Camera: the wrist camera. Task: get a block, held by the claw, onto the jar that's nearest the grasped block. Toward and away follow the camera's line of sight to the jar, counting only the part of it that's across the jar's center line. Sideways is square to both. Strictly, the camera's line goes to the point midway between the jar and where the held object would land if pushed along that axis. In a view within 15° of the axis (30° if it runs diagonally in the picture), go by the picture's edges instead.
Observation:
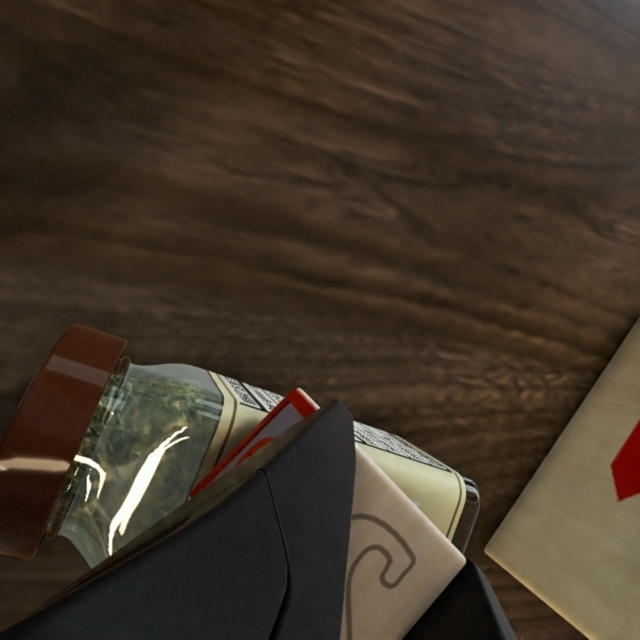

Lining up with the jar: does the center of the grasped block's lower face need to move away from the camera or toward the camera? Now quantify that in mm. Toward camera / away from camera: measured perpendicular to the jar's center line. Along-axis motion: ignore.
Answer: 9.1 mm away
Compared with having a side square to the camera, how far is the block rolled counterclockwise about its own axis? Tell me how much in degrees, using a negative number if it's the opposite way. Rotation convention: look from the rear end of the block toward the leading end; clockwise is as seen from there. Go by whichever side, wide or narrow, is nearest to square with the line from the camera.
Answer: 16
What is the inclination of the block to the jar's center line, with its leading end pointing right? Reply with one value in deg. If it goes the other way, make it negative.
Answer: 3
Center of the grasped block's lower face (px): (294, 486)
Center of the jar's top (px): (297, 528)
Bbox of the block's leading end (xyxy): [185, 383, 389, 585]
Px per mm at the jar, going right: 4.9
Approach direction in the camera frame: [-0.33, -0.05, 0.94]
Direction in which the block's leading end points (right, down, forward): [-0.29, -0.09, 0.95]
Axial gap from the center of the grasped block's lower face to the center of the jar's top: 1.8 mm
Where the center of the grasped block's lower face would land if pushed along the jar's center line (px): (292, 483)
